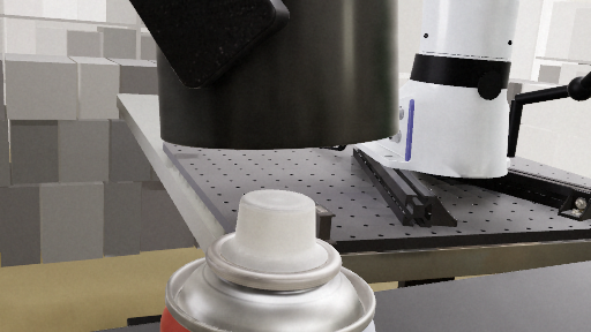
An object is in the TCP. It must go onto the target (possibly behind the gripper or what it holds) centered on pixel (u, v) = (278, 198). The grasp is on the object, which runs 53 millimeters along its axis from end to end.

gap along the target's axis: 16.3 mm
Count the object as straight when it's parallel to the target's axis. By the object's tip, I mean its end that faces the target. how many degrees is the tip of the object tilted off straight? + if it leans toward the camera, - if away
+3°
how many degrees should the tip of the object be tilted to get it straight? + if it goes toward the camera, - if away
-3°
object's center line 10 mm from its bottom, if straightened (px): [283, 87]
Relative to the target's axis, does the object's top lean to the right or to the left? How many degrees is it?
6° left
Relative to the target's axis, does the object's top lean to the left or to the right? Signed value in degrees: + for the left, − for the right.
6
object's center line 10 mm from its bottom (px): [279, 86]
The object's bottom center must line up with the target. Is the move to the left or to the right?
right
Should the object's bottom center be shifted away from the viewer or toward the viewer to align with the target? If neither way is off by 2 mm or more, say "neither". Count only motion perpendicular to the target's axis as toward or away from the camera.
away
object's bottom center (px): [280, 132]
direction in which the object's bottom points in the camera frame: [0.03, 0.98, 0.18]
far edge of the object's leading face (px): [282, 120]
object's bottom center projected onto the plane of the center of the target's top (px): [275, 202]
